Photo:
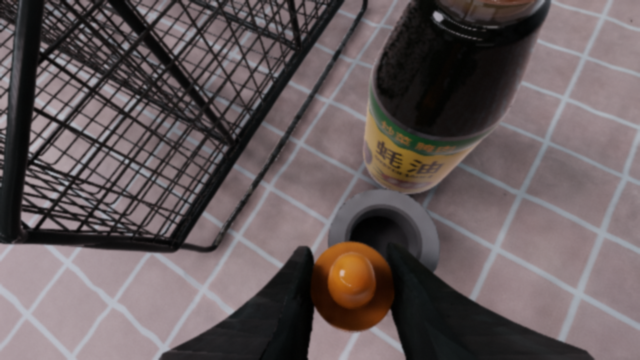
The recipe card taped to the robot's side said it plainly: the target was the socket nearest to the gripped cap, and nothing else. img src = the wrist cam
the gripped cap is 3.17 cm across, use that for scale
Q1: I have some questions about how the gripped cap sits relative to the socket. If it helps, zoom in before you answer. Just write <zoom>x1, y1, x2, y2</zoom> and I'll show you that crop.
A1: <zoom>200, 90, 470, 360</zoom>
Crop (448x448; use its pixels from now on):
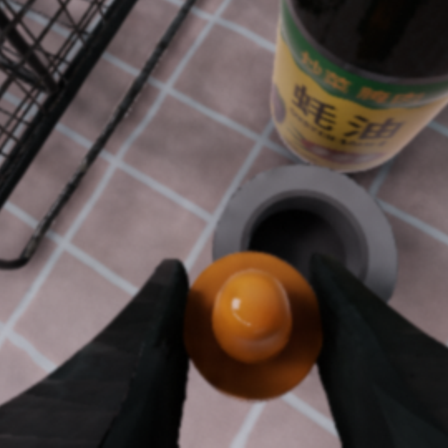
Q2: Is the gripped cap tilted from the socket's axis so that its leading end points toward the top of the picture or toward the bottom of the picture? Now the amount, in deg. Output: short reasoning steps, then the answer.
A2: Leading end at (250, 329)
30 mm back along its center line: (251, 314)
If it were straight, that would be at (250, 342)
The difference has a component of 27.5 px toward the top of the picture
At about 5.67 px/mm, that's 27.5 / 5.67 = 4.9 mm
Its tail end leans asin(4.9 / 30) = 9° that way, so its leading end points toward the bottom of the picture
Final answer: Down, 9 degrees
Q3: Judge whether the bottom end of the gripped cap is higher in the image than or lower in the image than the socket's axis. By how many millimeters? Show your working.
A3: Leading end at (250, 329), socket at (303, 251)
Gap along the axis ≈ 14.6 mm
Pushed straight in, it lands at (250, 325)
Its miss has a component of 74.4 px toward the bottom of the picture
Scale that way ≈ 3.7 px/mm
Offset = 74.4 / 3.7 = 20.1 mm
Final answer: Lower, 20.1 mm
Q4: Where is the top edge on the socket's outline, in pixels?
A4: (299, 195)
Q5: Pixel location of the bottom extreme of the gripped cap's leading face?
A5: (252, 402)
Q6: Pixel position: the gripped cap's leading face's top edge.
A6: (248, 265)
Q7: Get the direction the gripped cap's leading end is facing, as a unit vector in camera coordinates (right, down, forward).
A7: [0.09, 0.44, 0.89]
